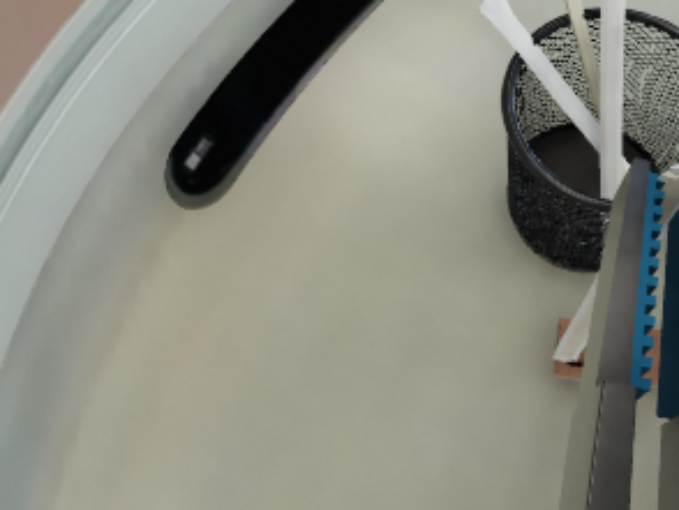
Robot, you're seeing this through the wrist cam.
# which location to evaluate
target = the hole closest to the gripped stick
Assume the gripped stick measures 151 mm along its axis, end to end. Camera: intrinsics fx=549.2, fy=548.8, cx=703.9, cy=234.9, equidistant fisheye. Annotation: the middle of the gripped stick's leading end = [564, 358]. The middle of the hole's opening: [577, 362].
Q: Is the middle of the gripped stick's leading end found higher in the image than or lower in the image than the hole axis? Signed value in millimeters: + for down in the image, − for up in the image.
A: -0.2

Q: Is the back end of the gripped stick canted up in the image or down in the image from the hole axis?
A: up

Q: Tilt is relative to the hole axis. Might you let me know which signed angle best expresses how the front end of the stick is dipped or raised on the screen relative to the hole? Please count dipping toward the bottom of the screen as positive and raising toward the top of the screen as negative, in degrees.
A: +9°

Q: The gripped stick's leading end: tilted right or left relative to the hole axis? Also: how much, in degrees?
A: left, 4°

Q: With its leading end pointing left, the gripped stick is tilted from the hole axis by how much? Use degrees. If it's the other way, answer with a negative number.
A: 4

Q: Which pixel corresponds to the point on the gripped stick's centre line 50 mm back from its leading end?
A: [588, 321]

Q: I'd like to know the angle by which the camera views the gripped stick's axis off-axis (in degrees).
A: 18°

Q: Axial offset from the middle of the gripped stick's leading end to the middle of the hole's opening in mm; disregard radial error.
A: Unclear when looking along the axis: probably 0 to 17 mm. A look from the side would help.

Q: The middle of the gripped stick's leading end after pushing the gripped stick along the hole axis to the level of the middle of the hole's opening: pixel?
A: [562, 361]

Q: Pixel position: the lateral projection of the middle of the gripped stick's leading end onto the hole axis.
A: [580, 360]
